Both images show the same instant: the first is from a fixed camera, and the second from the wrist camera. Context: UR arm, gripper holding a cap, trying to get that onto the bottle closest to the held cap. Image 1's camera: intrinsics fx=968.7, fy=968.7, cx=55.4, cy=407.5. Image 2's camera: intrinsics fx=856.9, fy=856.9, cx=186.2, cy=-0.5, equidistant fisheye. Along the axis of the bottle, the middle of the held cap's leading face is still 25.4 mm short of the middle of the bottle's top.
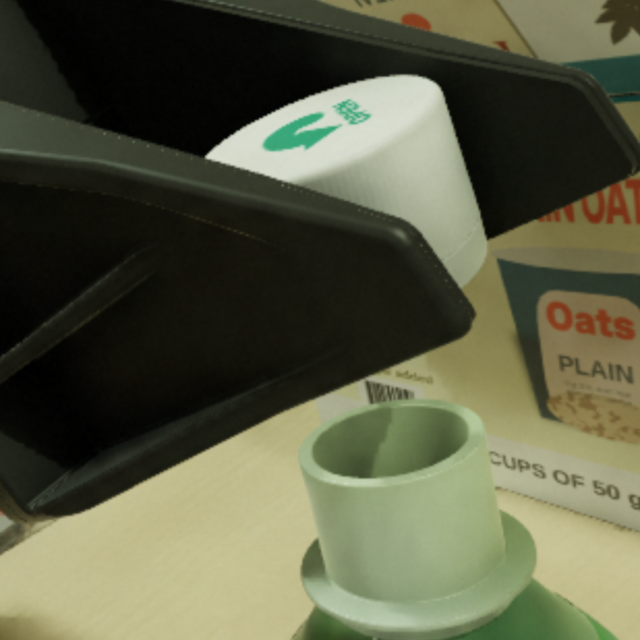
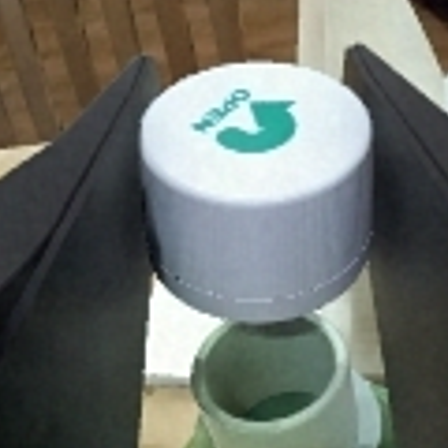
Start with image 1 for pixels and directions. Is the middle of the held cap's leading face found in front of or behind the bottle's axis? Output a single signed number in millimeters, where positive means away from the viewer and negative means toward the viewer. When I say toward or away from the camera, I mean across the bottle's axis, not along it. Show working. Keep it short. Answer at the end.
Image 1: leading end at (357, 279), bottle at (388, 438)
Image 2: leading end at (258, 239), bottle at (268, 365)
Let g be the gap along the axis, d the offset away from image 1's camera, and s the offset to the right in image 1
s ≈ 0.4 mm
In image 1 it looks 20.5 mm out along the axis: 0.89 g + 0.46 d = 20.5
In image 2 it looks 3.6 mm across the axis (right is positive): -0.84 d - 0.54 s = 3.6
Solving: g = 25.4 mm, d = -4.5 mm
So: -4.5

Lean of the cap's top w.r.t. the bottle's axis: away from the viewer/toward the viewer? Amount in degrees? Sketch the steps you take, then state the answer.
If it were straight, the cap would be seen about 72° from end-on
It's seen about 65° from end-on
Its top leans 72 - 65 = 7° toward the viewer, so its leading end points away from the viewer
So: 7° toward

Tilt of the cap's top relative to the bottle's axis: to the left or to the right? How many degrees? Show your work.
Leading end at (357, 279)
20 mm back along its center line: (310, 133)
If it were straight, that would be at (324, 123)
The difference has a component of 15.8 px to the left
At about 8.85 px/mm, that's 15.8 / 8.85 = 1.8 mm
Its top leans asin(1.8 / 20) = 5° that way, so its leading end points to the right
So: 5° left

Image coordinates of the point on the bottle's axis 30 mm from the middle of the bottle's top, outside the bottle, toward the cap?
(345, 236)

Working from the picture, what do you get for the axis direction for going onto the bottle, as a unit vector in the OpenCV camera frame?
[0.30, 0.89, 0.35]

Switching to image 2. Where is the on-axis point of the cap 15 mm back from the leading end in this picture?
(255, 157)

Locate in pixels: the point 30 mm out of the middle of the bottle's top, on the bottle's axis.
(231, 238)

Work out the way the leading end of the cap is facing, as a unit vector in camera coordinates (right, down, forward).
[0.07, 0.88, 0.48]

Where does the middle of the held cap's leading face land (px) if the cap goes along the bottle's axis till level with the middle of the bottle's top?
(286, 345)

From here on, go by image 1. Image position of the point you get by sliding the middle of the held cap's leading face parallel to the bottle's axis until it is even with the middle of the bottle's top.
(393, 453)

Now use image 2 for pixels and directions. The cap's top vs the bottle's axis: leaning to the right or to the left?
right

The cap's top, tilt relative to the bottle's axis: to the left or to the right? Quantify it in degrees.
9° right
